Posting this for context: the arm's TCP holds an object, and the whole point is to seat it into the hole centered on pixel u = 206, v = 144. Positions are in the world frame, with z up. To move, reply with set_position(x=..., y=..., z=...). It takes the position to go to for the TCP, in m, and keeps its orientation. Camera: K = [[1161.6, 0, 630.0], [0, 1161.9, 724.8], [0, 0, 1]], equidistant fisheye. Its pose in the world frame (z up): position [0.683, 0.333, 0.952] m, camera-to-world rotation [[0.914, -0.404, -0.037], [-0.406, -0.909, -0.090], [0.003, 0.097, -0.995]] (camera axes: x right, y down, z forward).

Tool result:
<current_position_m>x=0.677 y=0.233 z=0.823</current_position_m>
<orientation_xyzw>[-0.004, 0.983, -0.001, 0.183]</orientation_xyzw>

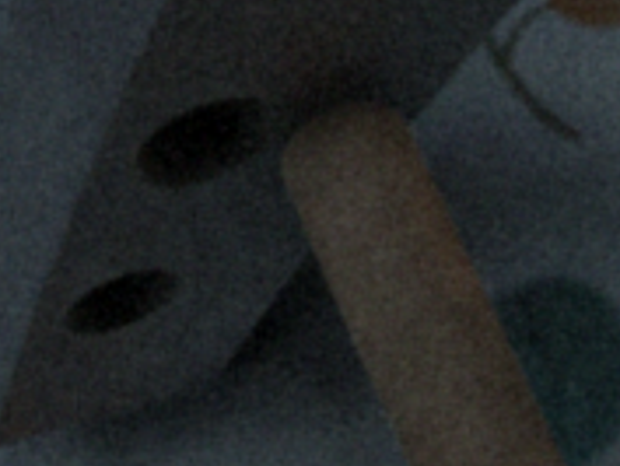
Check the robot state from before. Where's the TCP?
x=0.677 y=0.233 z=0.823

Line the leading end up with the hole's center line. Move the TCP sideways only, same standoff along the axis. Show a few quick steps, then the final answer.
Now at x=0.677 y=0.233 z=0.823
Move by x=-0.014 y=0.000 z=0.008
x: 0.677 - 0.014 = 0.663
y: 0.233 + 0.000 = 0.233
z: 0.823 + 0.008 = 0.831
Final answer: set_position(x=0.663, y=0.233, z=0.831)

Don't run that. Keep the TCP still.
set_position(x=0.677, y=0.233, z=0.823)
